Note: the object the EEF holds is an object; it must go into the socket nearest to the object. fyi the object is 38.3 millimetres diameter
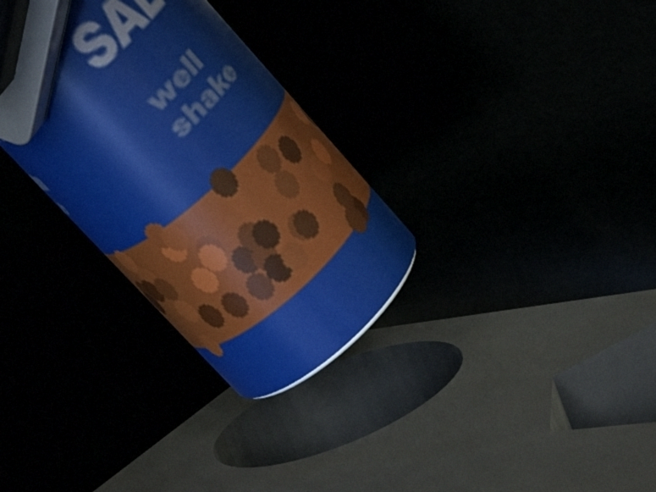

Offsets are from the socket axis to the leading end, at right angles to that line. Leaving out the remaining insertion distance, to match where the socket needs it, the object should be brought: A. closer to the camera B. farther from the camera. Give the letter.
B

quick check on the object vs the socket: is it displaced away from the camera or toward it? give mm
toward the camera, 1.9 mm

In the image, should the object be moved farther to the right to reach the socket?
No

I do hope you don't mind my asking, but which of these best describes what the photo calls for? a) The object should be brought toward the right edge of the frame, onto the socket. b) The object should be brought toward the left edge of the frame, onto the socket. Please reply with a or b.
b

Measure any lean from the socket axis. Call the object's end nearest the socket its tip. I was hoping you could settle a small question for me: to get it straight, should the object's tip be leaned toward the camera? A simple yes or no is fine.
Yes

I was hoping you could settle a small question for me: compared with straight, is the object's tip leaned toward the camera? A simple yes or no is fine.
No

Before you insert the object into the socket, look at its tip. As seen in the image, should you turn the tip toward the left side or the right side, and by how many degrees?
The left side, 19 degrees

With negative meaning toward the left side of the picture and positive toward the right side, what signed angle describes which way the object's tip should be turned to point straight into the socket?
-19°

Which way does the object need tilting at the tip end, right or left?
Left
